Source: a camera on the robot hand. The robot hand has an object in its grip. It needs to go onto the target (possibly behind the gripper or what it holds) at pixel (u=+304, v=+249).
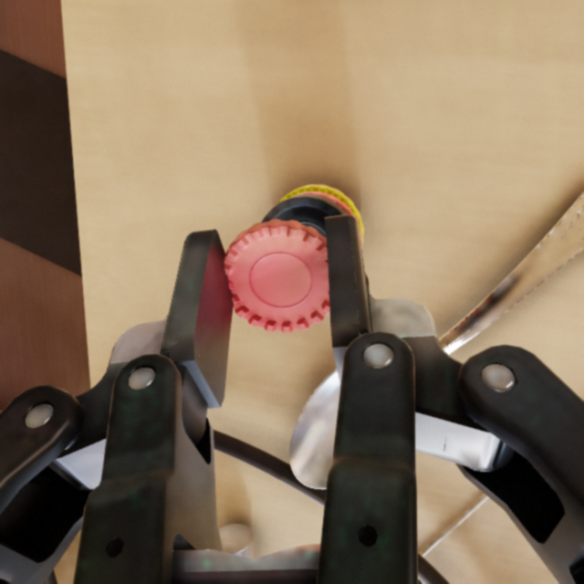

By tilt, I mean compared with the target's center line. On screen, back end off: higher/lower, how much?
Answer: Lower, 11°
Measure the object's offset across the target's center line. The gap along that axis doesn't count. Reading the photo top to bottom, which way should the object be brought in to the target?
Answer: Toward the top
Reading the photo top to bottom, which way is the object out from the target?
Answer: Toward the bottom
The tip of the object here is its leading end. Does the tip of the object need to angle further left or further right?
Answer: Further right
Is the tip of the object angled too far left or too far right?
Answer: Too far left
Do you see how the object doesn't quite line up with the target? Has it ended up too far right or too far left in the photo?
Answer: It's ended up too far left.
